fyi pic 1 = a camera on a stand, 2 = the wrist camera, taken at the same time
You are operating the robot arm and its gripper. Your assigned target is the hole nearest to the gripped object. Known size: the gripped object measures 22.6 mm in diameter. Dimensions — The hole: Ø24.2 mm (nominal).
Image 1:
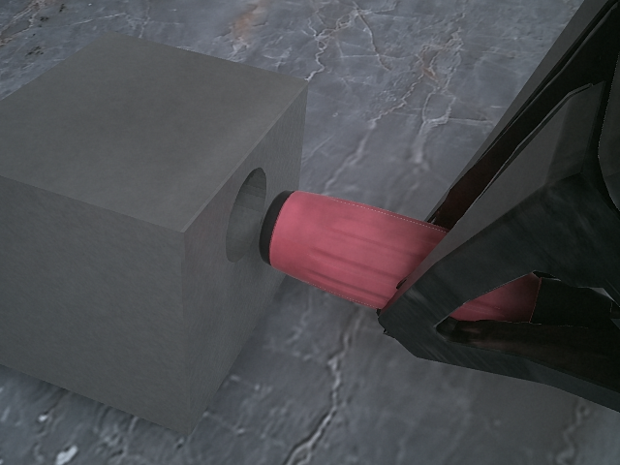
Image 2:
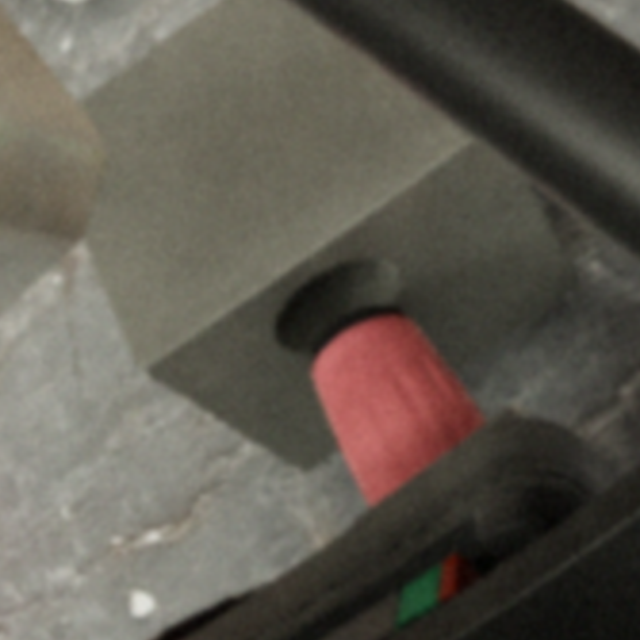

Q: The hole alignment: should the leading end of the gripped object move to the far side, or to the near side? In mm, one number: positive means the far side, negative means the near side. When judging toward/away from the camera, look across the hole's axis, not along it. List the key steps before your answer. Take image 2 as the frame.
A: Image 2: leading end at (353, 332), hole at (338, 306)
Image 1: leading end at (269, 223), hole at (247, 215)
Let g be the gap along the axis, d the offset away from image 2's camera, and s the offset to the right in image 2
s ≈ 0.0 mm
In image 2 it looks 5.2 mm out along the axis: 0.85 g + 0.52 d = 5.2
In image 1 it looks 0.3 mm across the axis (down is positive): 0.84 d - 0.54 s = 0.3
Solving: g = 5.9 mm, d = 0.4 mm
=> -0.4
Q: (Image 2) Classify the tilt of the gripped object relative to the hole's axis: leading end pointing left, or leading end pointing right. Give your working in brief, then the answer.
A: Leading end at (353, 332)
20 mm back along its center line: (405, 425)
If it were straight, that would be at (408, 423)
The difference has a component of 3.3 px left
At about 6.19 px/mm, that's 3.3 / 6.19 = 0.5 mm
Its tail end leans asin(0.5 / 20) = 1° that way, so its leading end points right
=> right
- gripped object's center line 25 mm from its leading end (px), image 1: (367, 255)
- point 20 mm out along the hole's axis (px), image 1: (324, 238)
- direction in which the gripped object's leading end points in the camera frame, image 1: [-0.93, -0.29, 0.24]
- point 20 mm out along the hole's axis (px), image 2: (391, 394)
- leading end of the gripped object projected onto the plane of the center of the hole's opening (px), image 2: (338, 307)
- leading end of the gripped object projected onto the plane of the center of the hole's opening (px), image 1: (246, 217)
